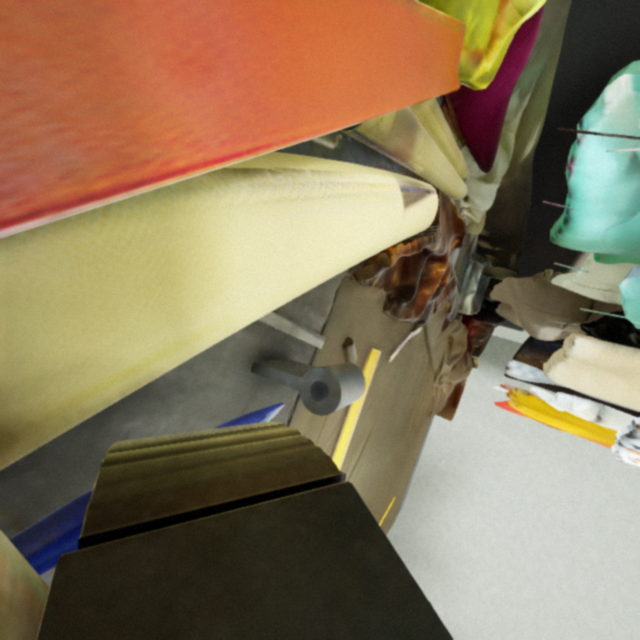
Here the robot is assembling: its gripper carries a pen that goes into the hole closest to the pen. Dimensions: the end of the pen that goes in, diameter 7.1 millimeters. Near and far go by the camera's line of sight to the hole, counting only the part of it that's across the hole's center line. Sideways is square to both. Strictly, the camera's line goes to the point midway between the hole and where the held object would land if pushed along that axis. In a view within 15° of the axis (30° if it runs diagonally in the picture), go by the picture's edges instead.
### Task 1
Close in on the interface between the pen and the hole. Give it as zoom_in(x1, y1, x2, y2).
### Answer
zoom_in(230, 340, 360, 470)
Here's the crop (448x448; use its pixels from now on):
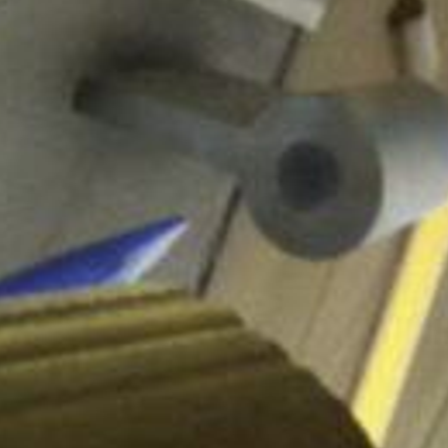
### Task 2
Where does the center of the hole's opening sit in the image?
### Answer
(308, 177)
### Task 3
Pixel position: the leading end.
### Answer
(182, 221)
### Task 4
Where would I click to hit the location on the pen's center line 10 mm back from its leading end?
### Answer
(115, 261)
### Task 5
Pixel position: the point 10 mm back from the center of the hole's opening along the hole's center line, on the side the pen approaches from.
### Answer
(268, 190)
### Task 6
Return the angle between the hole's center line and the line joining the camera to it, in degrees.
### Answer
29 degrees
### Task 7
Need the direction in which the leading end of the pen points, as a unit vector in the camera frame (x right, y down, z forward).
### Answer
[0.52, -0.14, 0.84]
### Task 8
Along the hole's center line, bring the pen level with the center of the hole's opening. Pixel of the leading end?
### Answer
(307, 179)
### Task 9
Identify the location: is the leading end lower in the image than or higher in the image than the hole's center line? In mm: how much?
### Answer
lower, 0.3 mm
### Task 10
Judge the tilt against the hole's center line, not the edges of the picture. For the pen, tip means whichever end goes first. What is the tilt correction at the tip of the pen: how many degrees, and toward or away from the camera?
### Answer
8° away from the camera
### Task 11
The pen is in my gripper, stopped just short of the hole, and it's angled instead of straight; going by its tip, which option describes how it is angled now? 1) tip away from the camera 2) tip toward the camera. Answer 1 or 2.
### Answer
2
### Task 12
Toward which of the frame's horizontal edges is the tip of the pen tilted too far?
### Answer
Toward the top edge
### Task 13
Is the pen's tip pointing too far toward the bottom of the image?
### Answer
No
